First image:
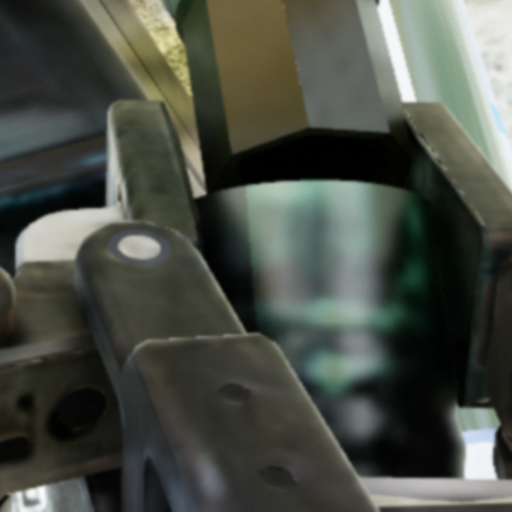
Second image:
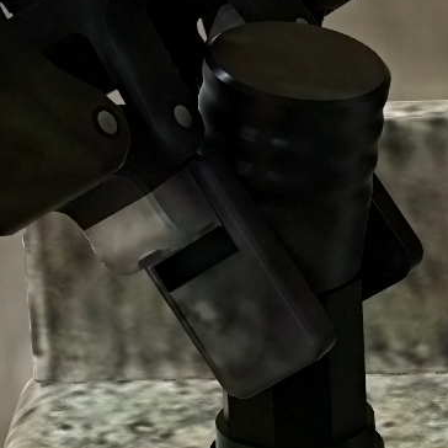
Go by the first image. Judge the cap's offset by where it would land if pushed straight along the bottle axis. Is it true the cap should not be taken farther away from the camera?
No

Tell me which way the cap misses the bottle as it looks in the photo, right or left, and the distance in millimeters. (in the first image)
Left, 2.5 millimeters

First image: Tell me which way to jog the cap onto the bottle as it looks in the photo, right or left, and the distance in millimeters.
Right, 2.5 millimeters

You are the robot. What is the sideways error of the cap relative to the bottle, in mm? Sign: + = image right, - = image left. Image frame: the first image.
-2.5 mm

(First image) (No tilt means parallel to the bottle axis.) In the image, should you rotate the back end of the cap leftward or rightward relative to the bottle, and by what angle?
Rightward, 6°

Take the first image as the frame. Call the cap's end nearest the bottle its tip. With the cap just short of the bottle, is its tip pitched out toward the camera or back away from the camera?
Out toward the camera

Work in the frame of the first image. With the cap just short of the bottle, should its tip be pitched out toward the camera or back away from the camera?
Back away from the camera

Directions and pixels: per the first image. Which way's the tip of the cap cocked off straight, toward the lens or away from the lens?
Toward
